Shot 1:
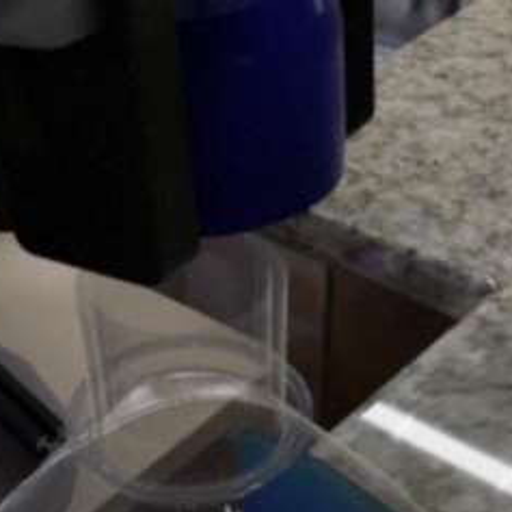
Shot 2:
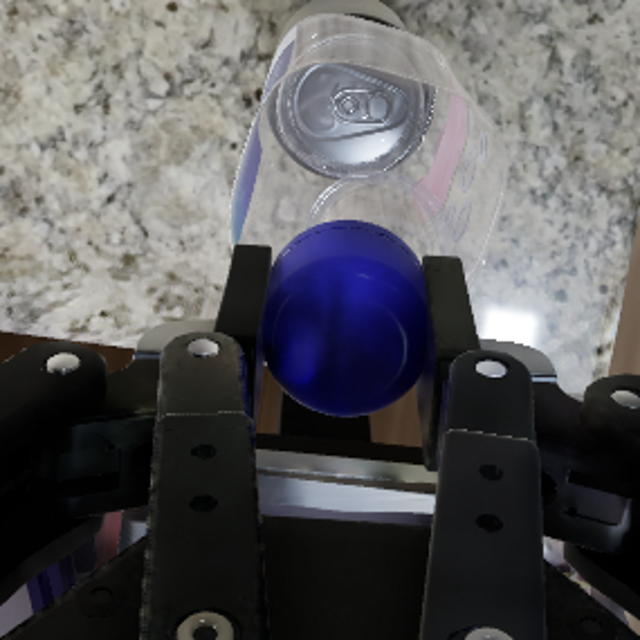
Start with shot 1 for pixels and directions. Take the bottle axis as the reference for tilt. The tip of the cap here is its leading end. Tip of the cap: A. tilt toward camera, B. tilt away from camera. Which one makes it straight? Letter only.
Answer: B
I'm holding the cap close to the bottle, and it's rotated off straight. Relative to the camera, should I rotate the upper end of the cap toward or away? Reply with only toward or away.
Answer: toward
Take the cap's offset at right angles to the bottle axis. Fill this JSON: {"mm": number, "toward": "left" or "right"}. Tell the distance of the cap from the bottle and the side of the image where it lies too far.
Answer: {"mm": 4.0, "toward": "right"}
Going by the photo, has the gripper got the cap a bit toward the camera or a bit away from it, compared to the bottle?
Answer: A bit away from the camera, 5.8 mm.
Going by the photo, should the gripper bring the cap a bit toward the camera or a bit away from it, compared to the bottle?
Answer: A bit toward the camera, 5.8 mm.
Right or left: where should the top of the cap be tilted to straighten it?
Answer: right
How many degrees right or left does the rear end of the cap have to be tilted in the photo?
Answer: 2° right.
